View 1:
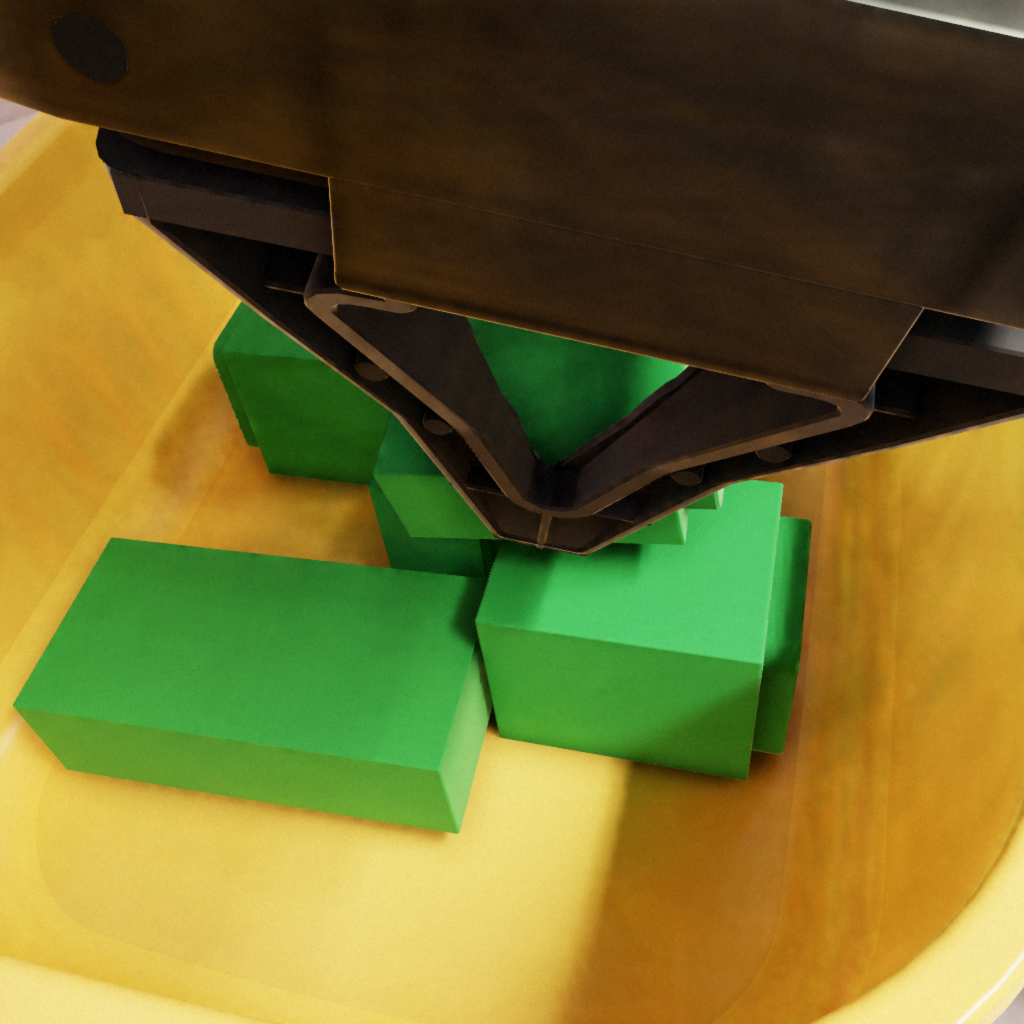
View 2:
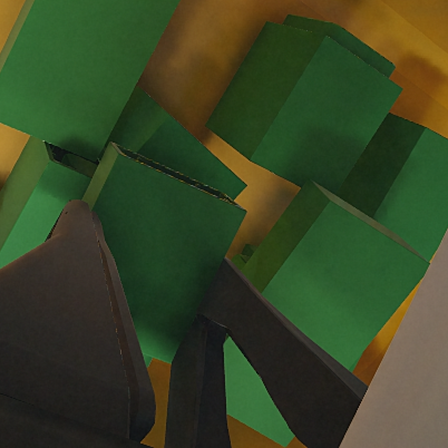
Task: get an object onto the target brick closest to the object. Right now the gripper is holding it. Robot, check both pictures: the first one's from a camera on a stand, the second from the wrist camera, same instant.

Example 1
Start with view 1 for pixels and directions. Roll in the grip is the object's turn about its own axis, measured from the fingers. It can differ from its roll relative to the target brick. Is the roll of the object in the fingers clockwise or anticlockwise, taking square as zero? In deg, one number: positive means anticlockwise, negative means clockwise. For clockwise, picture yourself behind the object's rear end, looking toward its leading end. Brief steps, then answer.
Across its leading end, its midline runs from (434, 445) to (696, 446)
Square in the fingers, that would run from (435, 443) to (695, 448)
So it's rolled about 1° anticlockwise
Answer: +1

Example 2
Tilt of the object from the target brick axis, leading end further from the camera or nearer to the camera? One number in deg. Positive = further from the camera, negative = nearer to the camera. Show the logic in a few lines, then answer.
Leading end at (560, 445)
10 mm back along its center line: (545, 402)
If it were straight, that would be at (555, 393)
The difference has a component of 6.8 px nearer to the camera
At about 5.03 px/mm, that's 6.8 / 5.03 = 1.4 mm
Its rear end leans asin(1.4 / 10) = 8° that way, so its leading end points further from the camera
Answer: +8

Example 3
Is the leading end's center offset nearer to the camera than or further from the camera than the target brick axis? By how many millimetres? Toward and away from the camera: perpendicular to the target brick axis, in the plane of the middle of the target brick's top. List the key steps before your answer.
View 1: leading end at (560, 445), target brick at (634, 548)
View 2: leading end at (134, 238), target brick at (70, 247)
Let g be the gap along the axis, d the offset away from view 1's camera, and s the offset to the right in view 1
s ≈ -9.6 mm
In view 1 it looks 14.8 mm out along the axis: 0.63 g + 0.77 d + 0.04 s = 14.8
In view 2 it looks 15.2 mm across the axis (right is positive): 0.87 d - 0.49 s = 15.2
Solving: g = 9.4 mm, d = 12.1 mm
Answer: 12.1 mm further

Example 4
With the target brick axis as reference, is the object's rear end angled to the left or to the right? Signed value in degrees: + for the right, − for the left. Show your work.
Leading end at (560, 445)
10 mm back along its center line: (545, 402)
If it were straight, that would be at (555, 393)
The difference has a component of 10.4 px to the left
At about 7.41 px/mm, that's 10.4 / 7.41 = 1.4 mm
Its rear end leans asin(1.4 / 10) = 8° that way, so its leading end points to the right
Answer: -8

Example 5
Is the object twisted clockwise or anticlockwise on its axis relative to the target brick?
anticlockwise
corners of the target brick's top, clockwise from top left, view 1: (527, 453), (785, 481), (765, 665), (472, 622)
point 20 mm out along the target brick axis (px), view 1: (632, 448)
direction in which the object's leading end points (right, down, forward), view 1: [0.24, 0.54, 0.81]
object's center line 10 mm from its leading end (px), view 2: (141, 253)
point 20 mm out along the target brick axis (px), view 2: (84, 293)
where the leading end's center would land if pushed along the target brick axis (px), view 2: (124, 220)
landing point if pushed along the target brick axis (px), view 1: (564, 489)
